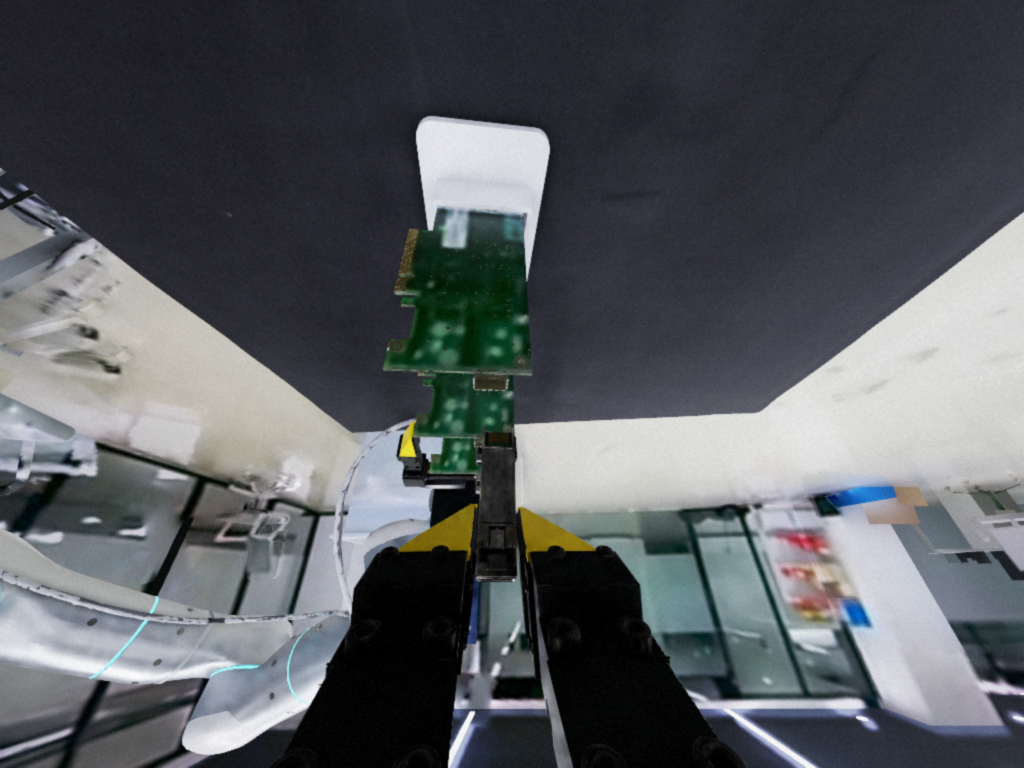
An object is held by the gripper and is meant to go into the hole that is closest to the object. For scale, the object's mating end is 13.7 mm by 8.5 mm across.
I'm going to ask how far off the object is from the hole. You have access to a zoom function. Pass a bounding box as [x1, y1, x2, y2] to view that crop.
[410, 330, 620, 540]
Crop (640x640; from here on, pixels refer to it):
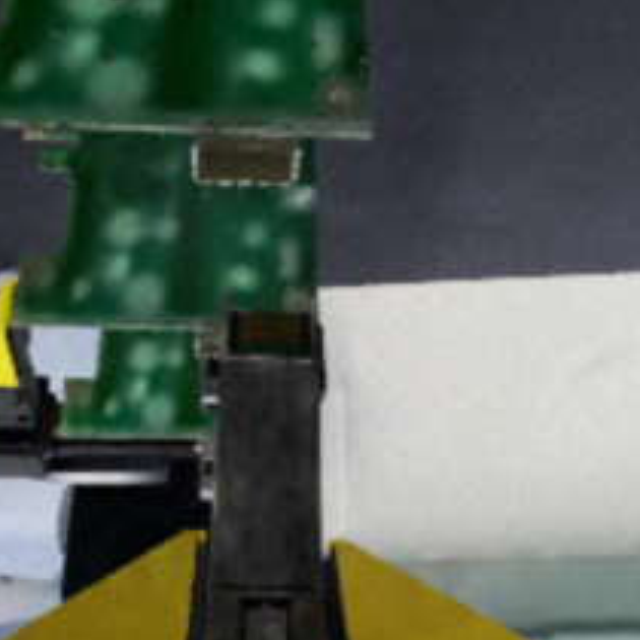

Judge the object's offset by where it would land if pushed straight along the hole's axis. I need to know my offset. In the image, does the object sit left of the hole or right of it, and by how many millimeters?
Right of it, 3.7 mm

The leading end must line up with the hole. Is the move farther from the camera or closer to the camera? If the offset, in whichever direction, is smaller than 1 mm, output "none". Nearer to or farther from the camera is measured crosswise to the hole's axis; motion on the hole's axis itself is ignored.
closer

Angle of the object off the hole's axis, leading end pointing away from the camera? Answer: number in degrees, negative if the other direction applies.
+6

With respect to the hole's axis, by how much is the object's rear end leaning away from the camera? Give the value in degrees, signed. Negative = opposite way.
-6

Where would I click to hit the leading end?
x=269, y=305

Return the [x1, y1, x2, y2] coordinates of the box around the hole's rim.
[197, 145, 296, 183]

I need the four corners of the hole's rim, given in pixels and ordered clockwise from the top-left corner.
x=197, y=145, x=296, y=149, x=291, y=183, x=197, y=180

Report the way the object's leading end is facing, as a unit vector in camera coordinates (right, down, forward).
[-0.01, -0.80, 0.60]

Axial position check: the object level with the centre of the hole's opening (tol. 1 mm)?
no

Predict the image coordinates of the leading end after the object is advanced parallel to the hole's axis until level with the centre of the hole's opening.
x=270, y=198

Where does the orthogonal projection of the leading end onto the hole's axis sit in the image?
x=243, y=276

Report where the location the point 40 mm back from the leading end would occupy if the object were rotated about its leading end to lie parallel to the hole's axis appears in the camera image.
x=268, y=605
